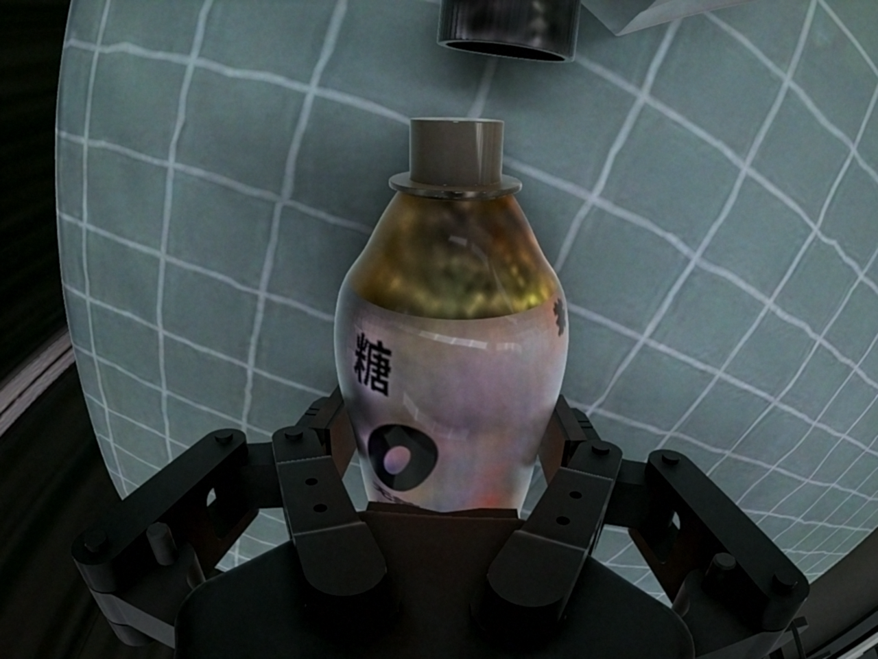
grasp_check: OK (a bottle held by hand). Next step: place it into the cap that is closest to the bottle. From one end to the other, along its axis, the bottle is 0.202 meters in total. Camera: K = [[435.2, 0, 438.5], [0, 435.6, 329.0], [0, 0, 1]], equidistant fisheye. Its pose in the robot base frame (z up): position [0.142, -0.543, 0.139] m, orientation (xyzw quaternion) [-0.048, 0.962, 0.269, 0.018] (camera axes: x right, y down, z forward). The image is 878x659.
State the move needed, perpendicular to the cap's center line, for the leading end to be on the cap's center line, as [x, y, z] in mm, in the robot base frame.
[-9.6, 0.0, -1.1]

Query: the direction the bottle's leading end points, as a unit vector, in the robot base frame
[0.08, -1.00, -0.02]

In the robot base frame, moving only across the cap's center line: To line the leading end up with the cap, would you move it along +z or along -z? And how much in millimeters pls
-z, 1 mm

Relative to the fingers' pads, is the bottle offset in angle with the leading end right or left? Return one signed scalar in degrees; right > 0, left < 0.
-1

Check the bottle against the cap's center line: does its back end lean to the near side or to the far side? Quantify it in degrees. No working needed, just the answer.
near side, 1 degree

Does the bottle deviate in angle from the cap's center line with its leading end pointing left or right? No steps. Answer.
left

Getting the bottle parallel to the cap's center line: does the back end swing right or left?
left

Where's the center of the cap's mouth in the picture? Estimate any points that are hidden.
(505, 50)

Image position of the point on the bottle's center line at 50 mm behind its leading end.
(453, 308)

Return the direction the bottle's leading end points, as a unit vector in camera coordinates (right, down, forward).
[0.01, -0.87, -0.50]

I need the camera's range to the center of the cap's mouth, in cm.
10.7 cm

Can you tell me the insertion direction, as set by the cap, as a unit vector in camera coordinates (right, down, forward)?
[0.08, -0.85, -0.52]

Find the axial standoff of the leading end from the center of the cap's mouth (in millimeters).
18 mm

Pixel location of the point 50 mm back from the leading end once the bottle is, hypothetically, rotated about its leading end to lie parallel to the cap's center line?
(439, 305)

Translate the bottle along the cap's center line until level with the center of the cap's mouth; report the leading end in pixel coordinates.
(463, 45)
